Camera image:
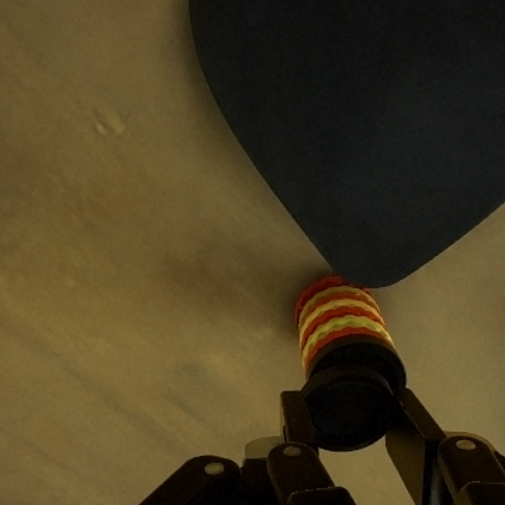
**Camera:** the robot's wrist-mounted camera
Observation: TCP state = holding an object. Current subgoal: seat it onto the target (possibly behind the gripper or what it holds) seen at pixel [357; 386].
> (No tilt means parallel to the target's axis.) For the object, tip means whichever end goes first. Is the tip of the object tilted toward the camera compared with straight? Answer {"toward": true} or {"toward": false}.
{"toward": true}

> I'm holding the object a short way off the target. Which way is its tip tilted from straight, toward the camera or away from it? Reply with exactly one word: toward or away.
toward

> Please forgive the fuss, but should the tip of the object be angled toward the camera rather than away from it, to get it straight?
No

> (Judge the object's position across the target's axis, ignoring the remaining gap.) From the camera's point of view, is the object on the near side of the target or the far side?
The far side.

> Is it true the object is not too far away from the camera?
No

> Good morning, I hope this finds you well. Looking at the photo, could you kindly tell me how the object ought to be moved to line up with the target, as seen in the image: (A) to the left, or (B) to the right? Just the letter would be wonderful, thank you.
B

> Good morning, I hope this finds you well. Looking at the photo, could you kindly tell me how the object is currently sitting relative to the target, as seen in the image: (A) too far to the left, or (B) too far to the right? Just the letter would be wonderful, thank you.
A
